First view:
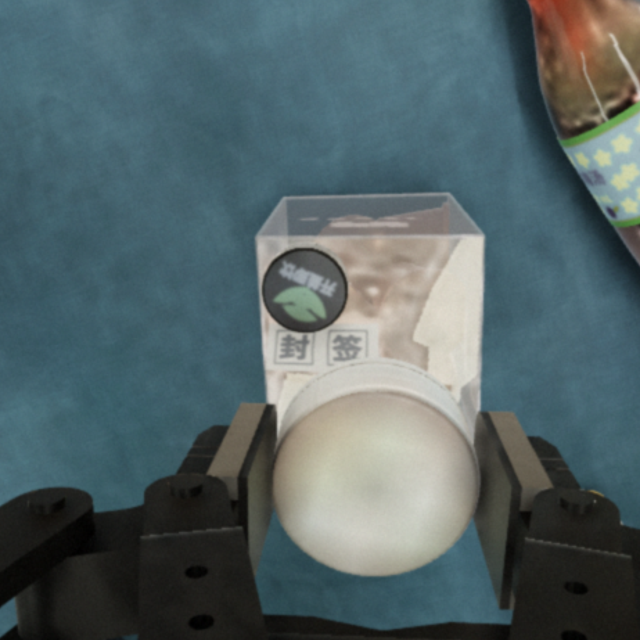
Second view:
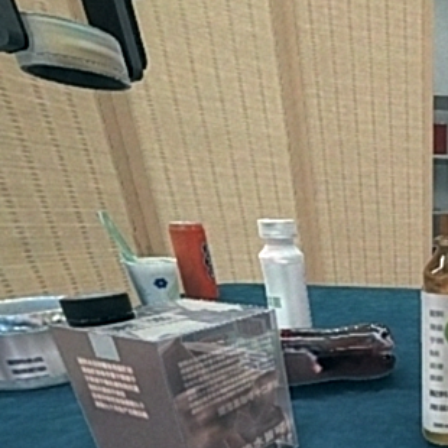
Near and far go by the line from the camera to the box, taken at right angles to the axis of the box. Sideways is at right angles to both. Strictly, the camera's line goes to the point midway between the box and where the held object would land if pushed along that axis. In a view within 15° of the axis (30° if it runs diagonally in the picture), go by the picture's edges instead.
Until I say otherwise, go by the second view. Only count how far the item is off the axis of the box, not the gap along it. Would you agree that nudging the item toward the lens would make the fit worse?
No
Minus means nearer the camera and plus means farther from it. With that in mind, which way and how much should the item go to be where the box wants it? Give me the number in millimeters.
-12.6 mm
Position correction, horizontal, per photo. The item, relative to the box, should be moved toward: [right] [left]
Right
